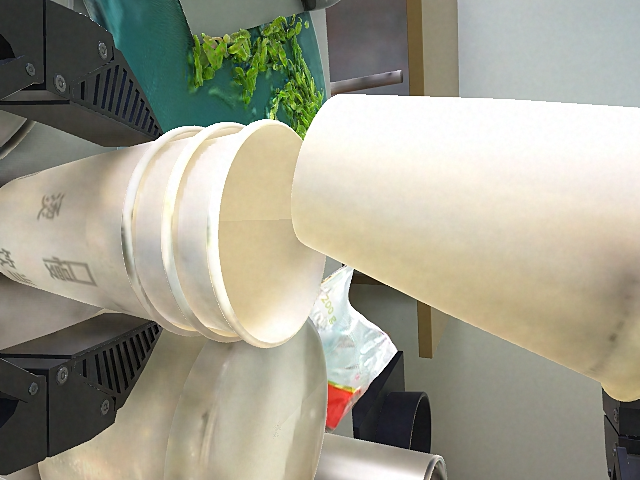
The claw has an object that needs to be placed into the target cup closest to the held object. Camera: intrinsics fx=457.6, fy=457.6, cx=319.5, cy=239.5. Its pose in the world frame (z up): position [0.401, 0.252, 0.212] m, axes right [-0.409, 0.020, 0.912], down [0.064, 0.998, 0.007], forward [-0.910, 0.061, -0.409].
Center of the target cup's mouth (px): (282, 234)
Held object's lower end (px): (327, 172)
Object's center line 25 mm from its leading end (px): (397, 190)
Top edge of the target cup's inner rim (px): (279, 126)
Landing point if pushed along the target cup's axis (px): (284, 174)
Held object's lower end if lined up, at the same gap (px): (326, 234)
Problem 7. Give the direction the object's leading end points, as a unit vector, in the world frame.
[0.03, -0.27, -0.96]
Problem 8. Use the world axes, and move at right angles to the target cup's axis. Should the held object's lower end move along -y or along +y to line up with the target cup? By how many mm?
21.2 mm +y
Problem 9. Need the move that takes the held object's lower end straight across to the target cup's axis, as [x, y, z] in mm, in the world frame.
[2.3, 21.2, 0.0]
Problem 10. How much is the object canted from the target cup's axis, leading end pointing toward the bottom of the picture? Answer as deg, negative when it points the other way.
-16
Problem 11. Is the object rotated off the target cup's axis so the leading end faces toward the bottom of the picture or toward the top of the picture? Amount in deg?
16° up
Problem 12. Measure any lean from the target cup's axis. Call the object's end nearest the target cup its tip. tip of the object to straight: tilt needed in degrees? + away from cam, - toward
+2°
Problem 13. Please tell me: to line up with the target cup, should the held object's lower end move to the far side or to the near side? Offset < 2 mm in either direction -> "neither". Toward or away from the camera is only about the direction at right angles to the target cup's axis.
Near side
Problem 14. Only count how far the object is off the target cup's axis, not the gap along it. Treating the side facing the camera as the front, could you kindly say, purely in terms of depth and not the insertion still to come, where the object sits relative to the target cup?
Behind it
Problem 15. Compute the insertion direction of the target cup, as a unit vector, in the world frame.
[0.00, 0.00, -1.00]
